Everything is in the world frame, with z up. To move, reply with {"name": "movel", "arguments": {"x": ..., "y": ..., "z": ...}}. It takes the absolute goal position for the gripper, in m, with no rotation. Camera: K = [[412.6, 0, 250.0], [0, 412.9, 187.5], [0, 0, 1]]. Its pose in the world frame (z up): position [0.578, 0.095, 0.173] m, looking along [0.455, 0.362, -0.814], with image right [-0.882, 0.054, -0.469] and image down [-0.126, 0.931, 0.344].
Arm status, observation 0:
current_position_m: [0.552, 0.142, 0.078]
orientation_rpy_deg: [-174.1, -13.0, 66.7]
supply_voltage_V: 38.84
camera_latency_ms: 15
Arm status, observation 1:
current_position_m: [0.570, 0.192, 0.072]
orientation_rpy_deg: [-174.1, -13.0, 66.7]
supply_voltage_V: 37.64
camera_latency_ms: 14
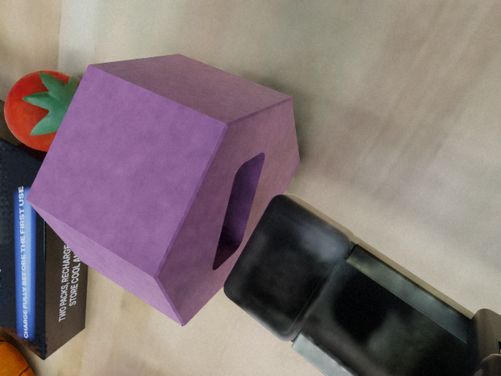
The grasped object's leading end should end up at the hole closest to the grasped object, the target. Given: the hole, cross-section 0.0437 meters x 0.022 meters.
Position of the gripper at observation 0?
[0.552, 0.142, 0.078]
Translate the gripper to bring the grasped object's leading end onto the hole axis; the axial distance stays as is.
{"name": "movel", "arguments": {"x": 0.569, "y": 0.188, "z": 0.068}}
